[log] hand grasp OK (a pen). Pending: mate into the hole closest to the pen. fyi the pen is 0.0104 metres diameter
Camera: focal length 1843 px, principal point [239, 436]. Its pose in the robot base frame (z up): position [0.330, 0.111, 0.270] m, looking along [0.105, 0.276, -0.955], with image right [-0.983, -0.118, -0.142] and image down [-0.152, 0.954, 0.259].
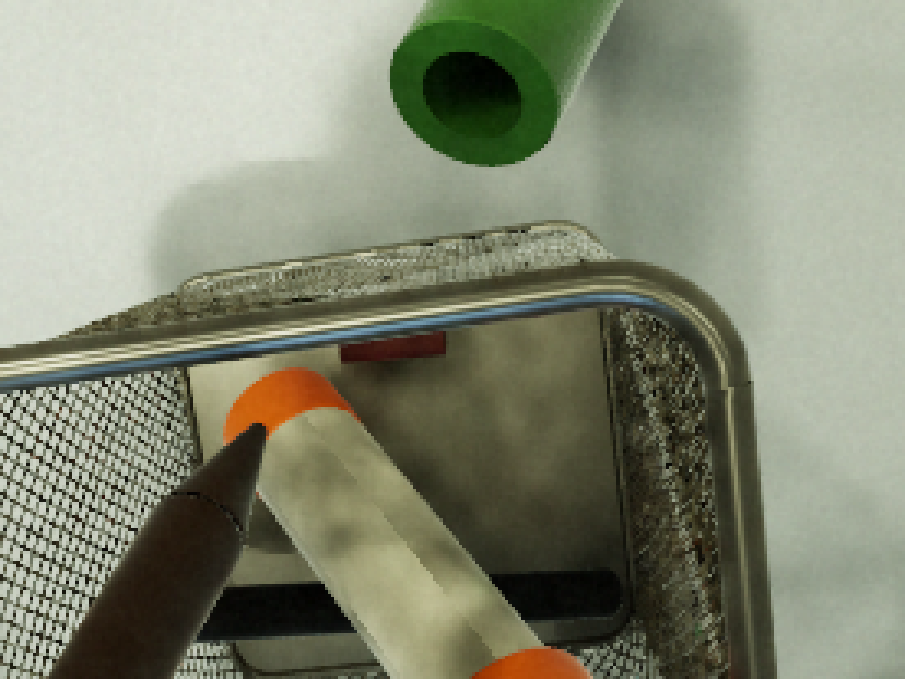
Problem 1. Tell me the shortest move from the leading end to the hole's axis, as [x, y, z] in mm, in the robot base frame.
[-3.9, -4.1, 3.9]
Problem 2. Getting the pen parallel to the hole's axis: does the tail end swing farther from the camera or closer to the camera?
Farther
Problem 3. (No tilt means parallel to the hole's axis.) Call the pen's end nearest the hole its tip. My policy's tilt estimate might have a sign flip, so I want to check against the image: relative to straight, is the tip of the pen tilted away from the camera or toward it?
The tip is tilted away from the camera.
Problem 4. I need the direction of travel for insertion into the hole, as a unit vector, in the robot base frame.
[-0.23, -0.55, -0.80]
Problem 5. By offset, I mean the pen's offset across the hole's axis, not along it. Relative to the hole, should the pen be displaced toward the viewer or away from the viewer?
Toward the viewer
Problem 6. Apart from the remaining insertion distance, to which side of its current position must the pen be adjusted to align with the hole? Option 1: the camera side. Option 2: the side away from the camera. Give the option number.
1
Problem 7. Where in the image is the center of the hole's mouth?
[471, 95]
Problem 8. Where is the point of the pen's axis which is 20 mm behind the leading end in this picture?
[185, 552]
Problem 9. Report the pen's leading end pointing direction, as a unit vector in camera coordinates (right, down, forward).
[0.38, -0.63, 0.68]
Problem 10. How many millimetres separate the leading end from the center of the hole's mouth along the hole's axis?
56.0 mm
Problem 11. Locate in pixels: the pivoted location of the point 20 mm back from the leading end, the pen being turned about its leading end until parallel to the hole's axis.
[181, 564]
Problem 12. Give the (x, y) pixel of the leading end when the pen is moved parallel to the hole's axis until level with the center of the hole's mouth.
[436, 122]
